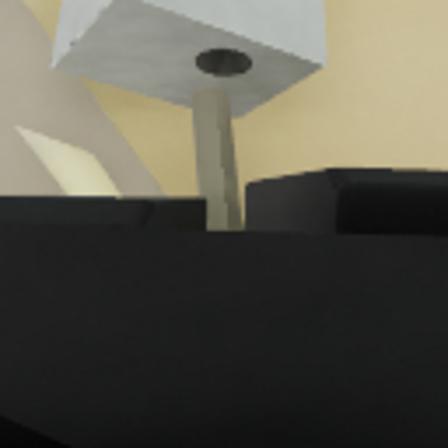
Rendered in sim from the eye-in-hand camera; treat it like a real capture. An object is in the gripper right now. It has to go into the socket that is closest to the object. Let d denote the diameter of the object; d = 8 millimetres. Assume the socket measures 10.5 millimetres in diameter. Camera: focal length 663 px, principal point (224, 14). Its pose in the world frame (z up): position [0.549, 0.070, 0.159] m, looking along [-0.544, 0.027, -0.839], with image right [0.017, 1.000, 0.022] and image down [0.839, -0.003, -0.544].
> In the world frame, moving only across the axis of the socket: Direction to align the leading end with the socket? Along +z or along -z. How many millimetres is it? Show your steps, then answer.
Move right ≈ 2.6 mm, along [0.05, 1.00, -0.01]
Move to the far side ≈ -3.1 mm, along [0.00, -0.01, -1.00]
z: 2.6 × -0.01 + -3.1 × -1.0 = 3.1 mm
Answer: +z, 3.1 mm
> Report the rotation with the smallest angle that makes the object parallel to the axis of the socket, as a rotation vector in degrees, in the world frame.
[0, 0, -7]
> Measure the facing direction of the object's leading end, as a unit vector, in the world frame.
[-1.00, -0.08, 0.01]
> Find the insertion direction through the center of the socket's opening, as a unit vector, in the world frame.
[-1.00, 0.05, 0.00]
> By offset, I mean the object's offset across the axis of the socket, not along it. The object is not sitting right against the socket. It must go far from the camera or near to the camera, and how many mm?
Near to the camera, by 3.1 mm.
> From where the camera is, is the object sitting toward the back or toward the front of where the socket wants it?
back
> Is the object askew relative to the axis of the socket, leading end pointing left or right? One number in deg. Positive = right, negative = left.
-7
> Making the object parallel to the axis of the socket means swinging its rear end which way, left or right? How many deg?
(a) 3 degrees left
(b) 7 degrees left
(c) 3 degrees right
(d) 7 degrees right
b
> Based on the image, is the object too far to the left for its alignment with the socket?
Yes
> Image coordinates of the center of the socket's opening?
(223, 62)
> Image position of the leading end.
(209, 95)
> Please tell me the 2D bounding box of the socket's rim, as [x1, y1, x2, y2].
[198, 50, 248, 74]
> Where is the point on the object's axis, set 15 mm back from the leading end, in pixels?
(216, 164)
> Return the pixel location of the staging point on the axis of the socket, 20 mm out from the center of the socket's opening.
(220, 153)
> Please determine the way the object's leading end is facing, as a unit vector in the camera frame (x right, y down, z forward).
[-0.09, -0.84, 0.54]
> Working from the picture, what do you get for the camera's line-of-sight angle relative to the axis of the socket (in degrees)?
61 degrees
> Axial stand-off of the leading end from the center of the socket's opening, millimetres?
6.3 mm
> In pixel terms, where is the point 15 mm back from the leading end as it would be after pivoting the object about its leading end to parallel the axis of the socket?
(206, 164)
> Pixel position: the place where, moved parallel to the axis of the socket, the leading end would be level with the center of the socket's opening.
(211, 69)
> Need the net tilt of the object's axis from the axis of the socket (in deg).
7 degrees
